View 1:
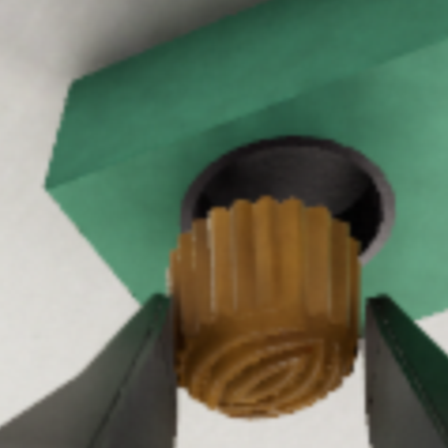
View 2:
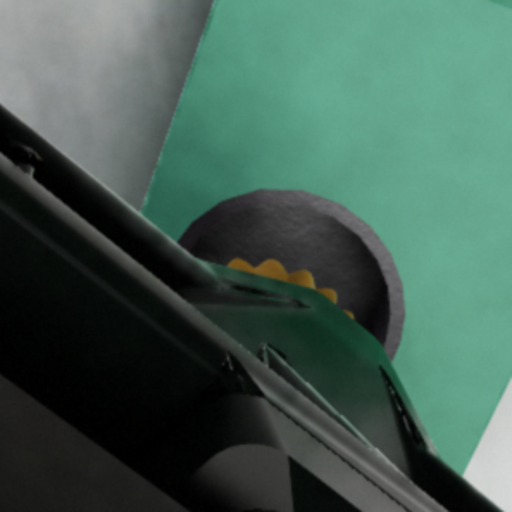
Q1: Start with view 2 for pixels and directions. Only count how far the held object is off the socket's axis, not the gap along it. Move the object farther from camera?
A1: No
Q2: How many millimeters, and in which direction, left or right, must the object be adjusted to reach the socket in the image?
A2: 2 mm, right
